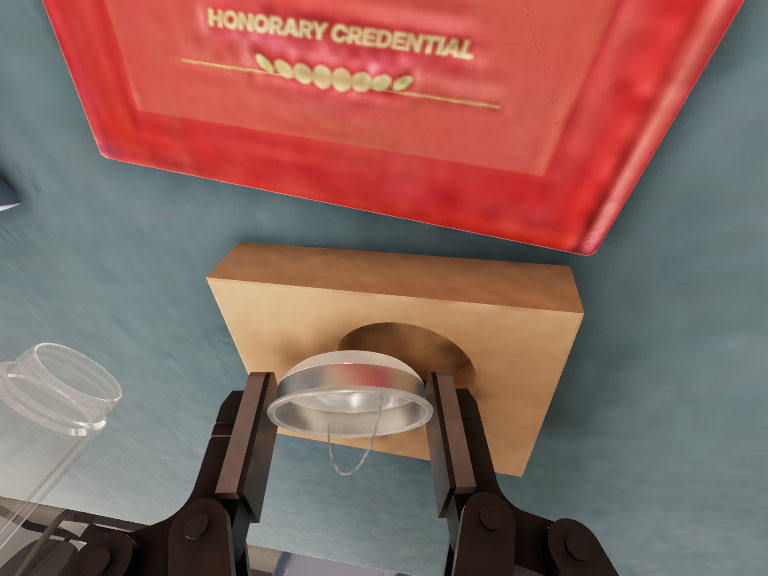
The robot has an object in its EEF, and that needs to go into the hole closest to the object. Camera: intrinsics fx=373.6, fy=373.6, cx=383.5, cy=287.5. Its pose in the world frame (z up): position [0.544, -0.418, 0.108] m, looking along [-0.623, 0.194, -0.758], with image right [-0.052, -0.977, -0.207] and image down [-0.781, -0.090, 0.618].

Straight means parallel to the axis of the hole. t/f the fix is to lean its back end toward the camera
true
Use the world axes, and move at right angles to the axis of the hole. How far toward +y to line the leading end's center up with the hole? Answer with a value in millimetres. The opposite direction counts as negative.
-15.4
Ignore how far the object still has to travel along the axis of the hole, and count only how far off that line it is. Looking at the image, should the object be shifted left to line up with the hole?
No
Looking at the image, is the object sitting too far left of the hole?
Yes
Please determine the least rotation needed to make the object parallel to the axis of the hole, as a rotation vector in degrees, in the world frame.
[-12, 17, 0]
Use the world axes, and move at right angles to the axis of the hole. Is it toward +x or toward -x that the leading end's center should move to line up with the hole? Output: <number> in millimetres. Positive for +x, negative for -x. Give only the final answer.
-9.5
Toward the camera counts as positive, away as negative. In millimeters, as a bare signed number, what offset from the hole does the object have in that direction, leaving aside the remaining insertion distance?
5.8
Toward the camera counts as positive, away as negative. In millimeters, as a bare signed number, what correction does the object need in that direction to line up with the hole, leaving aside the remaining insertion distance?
-5.8
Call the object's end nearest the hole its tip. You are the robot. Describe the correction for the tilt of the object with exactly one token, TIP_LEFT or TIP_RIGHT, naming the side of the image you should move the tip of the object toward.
TIP_RIGHT
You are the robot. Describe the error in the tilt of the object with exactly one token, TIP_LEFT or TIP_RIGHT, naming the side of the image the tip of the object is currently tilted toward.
TIP_LEFT
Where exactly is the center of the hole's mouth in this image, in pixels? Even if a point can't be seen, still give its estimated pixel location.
x=402, y=374
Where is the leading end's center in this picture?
x=352, y=372
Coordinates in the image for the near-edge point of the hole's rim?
x=419, y=326
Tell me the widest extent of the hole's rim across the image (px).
145 px
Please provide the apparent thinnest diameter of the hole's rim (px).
90 px
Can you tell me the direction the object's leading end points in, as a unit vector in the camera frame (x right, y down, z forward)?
[-0.03, -0.83, 0.56]
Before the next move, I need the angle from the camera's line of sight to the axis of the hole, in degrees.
53°
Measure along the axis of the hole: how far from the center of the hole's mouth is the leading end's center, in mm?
9.1 mm
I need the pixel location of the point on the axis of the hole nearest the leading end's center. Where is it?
x=398, y=395
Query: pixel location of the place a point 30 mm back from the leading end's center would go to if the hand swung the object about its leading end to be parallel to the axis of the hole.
x=322, y=458
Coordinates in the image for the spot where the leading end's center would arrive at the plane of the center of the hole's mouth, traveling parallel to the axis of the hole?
x=359, y=351
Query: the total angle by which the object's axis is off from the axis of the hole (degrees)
21°
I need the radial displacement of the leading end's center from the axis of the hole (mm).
18.1 mm
